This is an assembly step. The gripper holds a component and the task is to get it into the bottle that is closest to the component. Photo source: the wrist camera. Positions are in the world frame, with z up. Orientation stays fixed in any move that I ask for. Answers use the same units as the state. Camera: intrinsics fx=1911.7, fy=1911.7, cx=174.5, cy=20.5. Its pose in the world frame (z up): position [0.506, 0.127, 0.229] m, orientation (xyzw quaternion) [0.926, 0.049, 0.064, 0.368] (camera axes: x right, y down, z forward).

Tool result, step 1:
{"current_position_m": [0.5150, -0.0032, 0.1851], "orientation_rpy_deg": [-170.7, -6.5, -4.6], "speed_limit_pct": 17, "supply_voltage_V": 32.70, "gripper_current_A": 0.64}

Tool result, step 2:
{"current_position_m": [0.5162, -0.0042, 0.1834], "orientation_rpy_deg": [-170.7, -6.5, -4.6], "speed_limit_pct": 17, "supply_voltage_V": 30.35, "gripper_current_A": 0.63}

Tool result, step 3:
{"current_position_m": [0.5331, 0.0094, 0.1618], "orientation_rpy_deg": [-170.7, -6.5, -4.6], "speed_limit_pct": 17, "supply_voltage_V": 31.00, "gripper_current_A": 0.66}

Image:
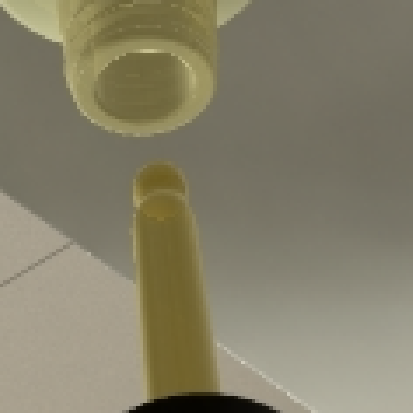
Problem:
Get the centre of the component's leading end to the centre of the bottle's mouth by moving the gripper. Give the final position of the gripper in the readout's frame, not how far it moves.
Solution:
[0.5325, 0.0095, 0.1480]
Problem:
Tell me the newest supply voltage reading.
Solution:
31.00 V
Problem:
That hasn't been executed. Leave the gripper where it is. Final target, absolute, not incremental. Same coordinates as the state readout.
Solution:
[0.5331, 0.0094, 0.1618]
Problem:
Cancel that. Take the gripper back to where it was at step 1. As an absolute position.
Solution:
[0.5150, -0.0032, 0.1851]
